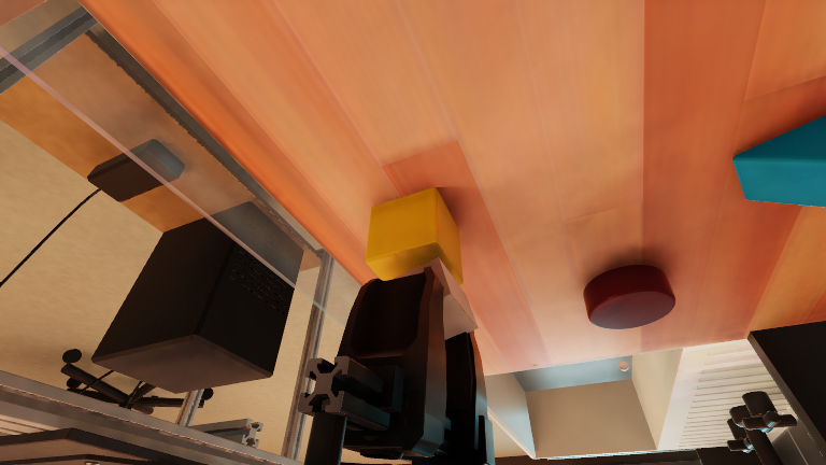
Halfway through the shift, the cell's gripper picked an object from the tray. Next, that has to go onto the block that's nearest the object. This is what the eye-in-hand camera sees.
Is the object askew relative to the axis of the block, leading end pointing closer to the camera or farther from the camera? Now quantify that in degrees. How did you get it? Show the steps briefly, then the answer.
Leading end at (417, 293)
10 mm back along its center line: (423, 318)
If it were straight, that would be at (416, 319)
The difference has a component of 0.5 px closer to the camera
At about 1.41 px/mm, that's 0.5 / 1.41 = 0.4 mm
Its rear end leans asin(0.4 / 10) = 2° that way, so its leading end points farther from the camera
So: Farther, 2 degrees

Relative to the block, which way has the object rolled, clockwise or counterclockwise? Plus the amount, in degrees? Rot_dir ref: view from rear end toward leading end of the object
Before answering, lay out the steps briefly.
Across its leading end, its midline runs from (382, 309) to (453, 277)
Matched to the block, that would run from (381, 309) to (453, 277)
So it's rolled about 1° counterclockwise
So: Counterclockwise, 1 degree

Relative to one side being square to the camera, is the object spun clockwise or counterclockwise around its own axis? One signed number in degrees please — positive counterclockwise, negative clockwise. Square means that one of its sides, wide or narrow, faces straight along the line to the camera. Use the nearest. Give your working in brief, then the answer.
Across its leading end, its midline runs from (382, 309) to (453, 277)
Square to the camera, that would run from (378, 304) to (455, 283)
So it's rolled about 16° counterclockwise
So: 16

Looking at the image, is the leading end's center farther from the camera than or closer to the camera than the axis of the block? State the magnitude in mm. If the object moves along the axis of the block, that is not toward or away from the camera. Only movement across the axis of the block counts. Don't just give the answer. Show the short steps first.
Leading end at (417, 293), block at (415, 274)
Gap along the axis ≈ 10.7 mm
Pushed straight on, it lands at (417, 269)
Its miss has a component of 4.7 px closer to the camera
Scale that way ≈ 1.51 px/mm
Offset = 4.7 / 1.51 = 3.1 mm
So: Closer, 3.1 mm
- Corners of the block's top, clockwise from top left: (362, 261), (437, 241), (464, 285), (397, 300)
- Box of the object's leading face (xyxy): [362, 257, 466, 324]
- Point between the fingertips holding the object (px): (425, 294)
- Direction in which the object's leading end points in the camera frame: [-0.22, -0.72, 0.66]
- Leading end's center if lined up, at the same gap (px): (415, 298)
